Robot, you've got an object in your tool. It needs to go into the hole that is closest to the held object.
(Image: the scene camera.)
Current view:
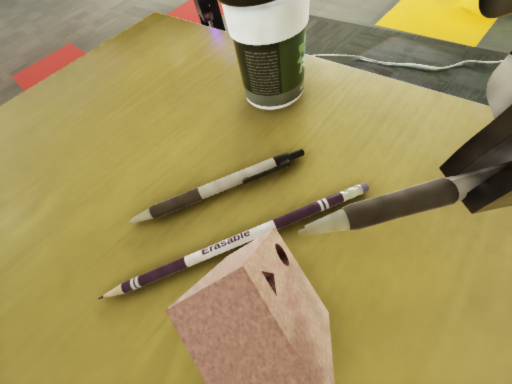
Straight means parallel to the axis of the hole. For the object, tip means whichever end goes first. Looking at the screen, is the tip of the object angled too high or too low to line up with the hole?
Too high
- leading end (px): [298, 232]
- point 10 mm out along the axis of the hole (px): [304, 241]
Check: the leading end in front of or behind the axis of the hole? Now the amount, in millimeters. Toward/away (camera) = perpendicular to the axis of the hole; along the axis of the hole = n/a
behind, 4.3 mm
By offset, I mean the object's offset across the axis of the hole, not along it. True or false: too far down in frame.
False
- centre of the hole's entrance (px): [282, 254]
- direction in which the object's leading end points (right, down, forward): [-0.95, 0.29, 0.10]
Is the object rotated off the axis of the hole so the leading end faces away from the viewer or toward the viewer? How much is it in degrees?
toward, 13 degrees
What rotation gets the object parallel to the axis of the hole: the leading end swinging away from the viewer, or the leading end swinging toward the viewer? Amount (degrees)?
away, 13 degrees
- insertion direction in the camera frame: [-0.81, 0.53, 0.25]
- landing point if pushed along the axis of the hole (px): [279, 243]
